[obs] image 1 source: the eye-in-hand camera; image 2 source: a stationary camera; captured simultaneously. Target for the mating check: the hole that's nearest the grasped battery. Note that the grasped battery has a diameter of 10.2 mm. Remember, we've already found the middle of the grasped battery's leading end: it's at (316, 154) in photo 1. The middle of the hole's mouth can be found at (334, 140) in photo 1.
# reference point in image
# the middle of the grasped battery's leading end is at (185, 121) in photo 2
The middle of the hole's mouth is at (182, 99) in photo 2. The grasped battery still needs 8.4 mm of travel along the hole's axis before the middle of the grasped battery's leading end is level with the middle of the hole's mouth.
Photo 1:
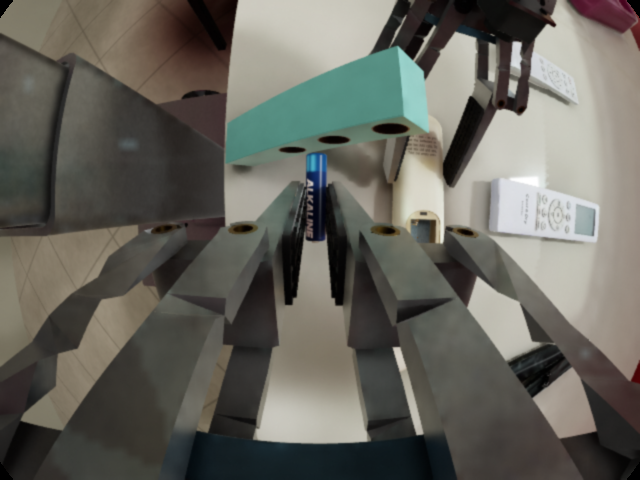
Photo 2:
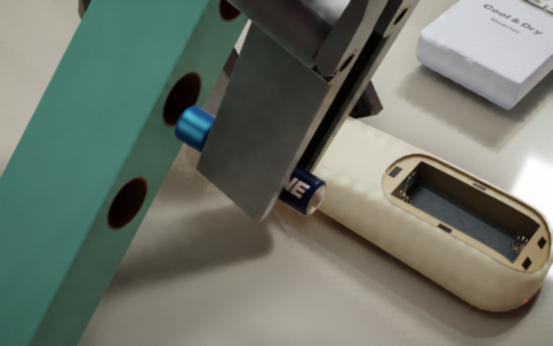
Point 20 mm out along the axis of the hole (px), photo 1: (334, 177)
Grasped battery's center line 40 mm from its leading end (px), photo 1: (315, 233)
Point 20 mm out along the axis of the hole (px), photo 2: (238, 131)
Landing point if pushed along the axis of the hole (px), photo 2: (161, 107)
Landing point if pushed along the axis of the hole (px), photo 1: (316, 138)

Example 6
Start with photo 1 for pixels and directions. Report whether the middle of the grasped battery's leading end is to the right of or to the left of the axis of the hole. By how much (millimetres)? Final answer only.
Left, 8.8 mm

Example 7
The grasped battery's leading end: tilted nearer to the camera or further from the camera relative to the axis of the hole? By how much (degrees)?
Nearer, 1 degree

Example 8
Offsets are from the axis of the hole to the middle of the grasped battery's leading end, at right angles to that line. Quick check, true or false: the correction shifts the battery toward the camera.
False

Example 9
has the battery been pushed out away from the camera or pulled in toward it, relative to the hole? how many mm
pulled in toward the camera, 3.1 mm
